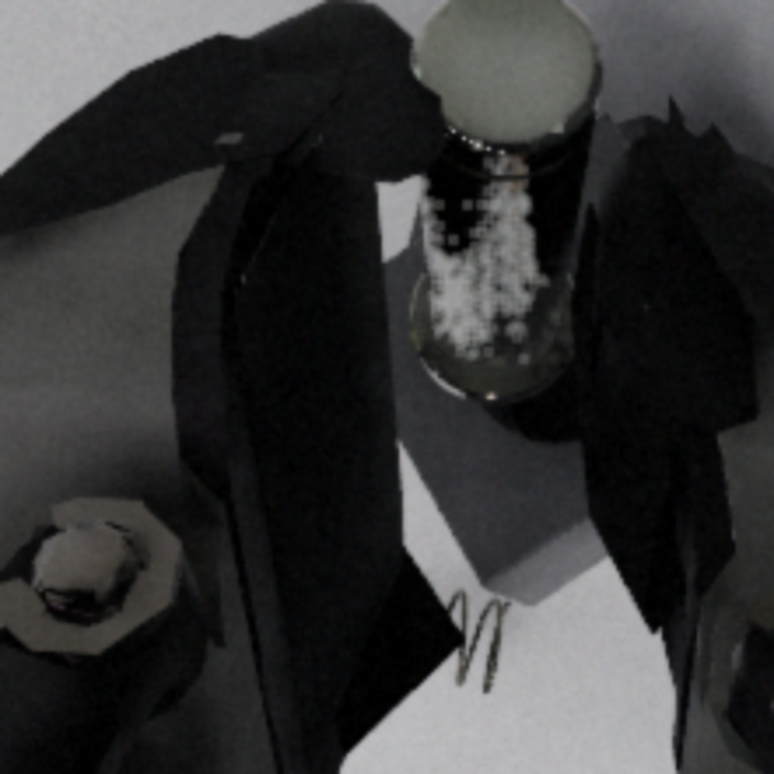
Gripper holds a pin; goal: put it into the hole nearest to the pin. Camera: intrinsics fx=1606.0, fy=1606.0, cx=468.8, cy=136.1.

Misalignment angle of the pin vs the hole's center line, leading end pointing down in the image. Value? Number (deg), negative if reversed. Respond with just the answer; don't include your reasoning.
0.3

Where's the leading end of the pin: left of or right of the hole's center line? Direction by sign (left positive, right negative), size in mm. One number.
1.3

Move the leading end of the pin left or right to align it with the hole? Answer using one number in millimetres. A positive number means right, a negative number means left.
1.3

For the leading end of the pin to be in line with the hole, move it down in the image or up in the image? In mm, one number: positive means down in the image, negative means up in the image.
-2.5

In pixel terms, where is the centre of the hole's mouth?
(558, 345)

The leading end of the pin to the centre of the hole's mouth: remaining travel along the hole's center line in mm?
19.7 mm

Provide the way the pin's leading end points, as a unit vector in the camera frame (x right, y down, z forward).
[0.00, 0.38, 0.93]

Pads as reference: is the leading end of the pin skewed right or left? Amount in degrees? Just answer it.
1.6° left

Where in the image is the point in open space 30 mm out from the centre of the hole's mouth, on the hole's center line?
(477, 264)

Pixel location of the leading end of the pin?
(495, 322)

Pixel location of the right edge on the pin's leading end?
(579, 322)

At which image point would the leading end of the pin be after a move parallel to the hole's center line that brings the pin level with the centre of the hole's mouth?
(546, 370)

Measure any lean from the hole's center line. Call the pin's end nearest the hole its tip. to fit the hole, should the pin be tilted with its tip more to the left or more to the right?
right
